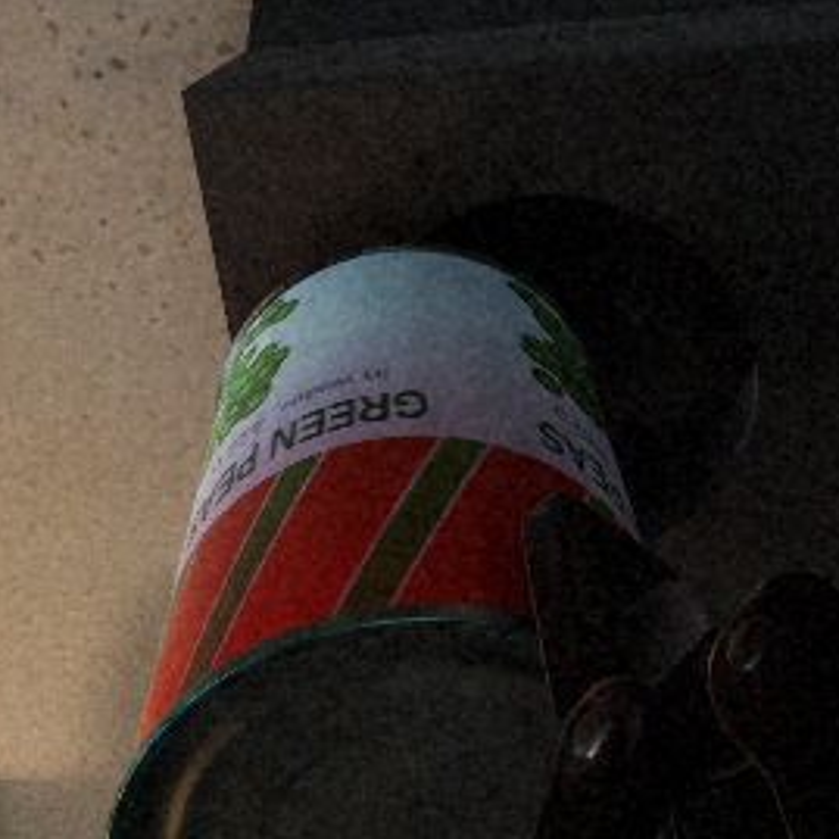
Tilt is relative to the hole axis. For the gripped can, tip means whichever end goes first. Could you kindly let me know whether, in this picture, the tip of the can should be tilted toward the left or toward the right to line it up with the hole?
The tip should be tilted toward the right.

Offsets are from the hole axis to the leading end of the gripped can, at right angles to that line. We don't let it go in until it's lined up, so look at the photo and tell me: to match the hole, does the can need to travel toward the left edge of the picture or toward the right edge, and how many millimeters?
Toward the right edge, 24.8 mm

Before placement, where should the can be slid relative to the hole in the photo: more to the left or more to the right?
It should be slid more to the right.

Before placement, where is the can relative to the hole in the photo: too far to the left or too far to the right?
It's too far to the left.

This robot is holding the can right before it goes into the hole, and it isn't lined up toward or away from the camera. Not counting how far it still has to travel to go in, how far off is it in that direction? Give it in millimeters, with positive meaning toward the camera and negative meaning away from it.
-12.3 mm
